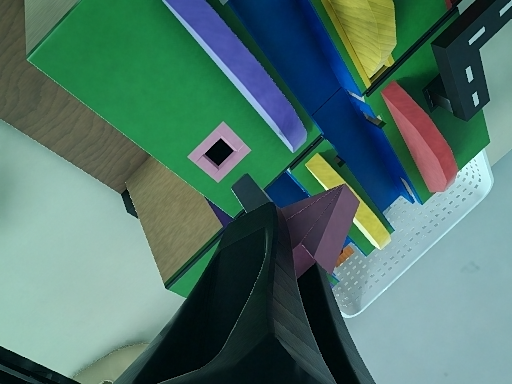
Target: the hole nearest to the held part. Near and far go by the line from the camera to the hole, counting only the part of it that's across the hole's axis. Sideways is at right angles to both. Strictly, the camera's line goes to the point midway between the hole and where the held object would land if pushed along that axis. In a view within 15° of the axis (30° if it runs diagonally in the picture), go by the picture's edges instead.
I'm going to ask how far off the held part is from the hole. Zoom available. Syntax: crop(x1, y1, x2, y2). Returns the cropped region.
crop(160, 110, 300, 250)
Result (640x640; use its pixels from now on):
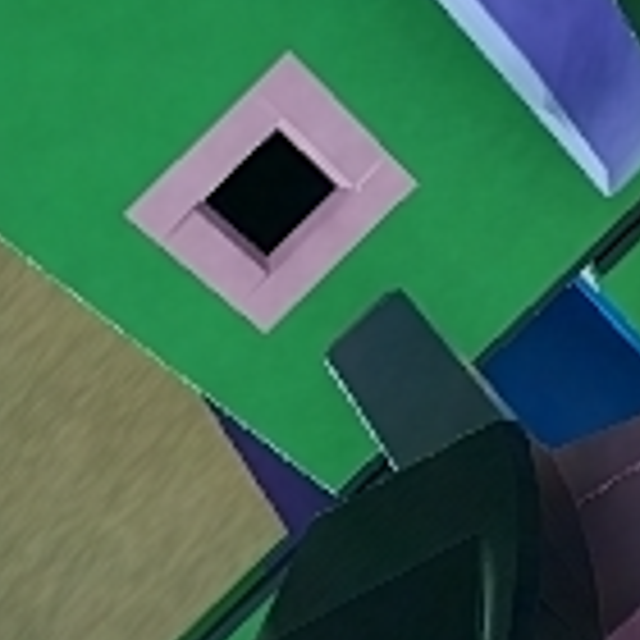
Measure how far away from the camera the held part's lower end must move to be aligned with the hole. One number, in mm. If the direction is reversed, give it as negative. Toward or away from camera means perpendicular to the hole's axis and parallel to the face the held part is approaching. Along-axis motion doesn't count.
-3
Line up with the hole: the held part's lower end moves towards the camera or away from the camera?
Towards
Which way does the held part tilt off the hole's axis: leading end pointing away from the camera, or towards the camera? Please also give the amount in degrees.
14° away
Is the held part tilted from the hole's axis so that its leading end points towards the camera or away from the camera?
Away
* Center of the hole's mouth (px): (276, 198)
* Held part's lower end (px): (383, 341)
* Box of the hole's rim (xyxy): [198, 123, 351, 269]
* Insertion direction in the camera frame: [-0.44, -0.53, 0.73]
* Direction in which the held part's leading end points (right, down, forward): [-0.30, -0.38, 0.88]
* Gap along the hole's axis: 26 mm
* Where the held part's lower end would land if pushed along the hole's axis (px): (285, 220)
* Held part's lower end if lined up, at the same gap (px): (374, 318)
